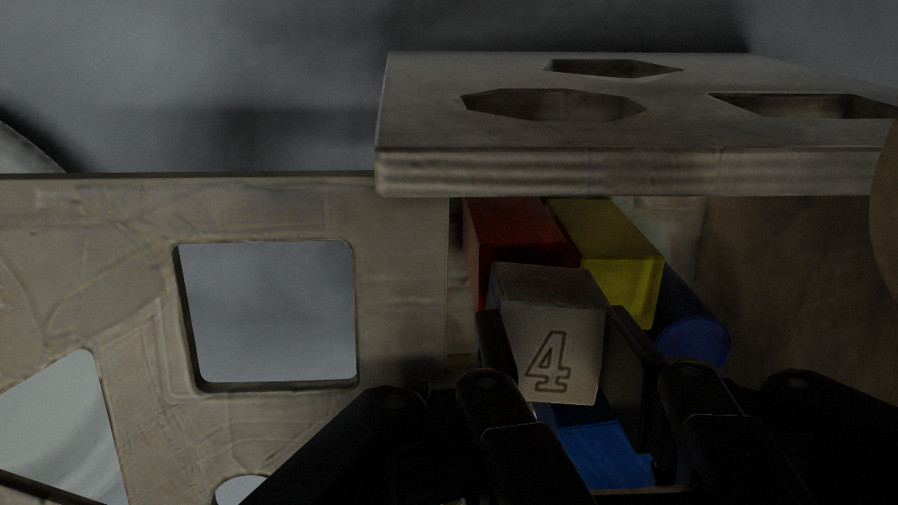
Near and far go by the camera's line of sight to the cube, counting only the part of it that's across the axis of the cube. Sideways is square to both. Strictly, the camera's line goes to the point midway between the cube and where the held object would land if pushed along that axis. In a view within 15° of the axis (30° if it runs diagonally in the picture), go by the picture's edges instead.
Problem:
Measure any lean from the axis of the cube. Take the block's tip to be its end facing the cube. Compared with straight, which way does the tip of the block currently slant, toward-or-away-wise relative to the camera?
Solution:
Away from the camera
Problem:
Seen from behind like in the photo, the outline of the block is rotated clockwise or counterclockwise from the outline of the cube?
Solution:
clockwise
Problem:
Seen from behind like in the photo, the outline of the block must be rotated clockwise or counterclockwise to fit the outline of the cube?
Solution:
counterclockwise
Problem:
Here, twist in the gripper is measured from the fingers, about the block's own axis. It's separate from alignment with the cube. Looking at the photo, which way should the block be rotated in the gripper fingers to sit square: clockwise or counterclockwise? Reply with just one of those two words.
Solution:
counterclockwise
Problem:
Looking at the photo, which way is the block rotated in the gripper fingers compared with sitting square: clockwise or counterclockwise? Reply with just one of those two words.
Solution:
clockwise
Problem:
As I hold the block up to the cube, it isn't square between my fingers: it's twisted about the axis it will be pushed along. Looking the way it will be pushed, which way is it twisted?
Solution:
Clockwise
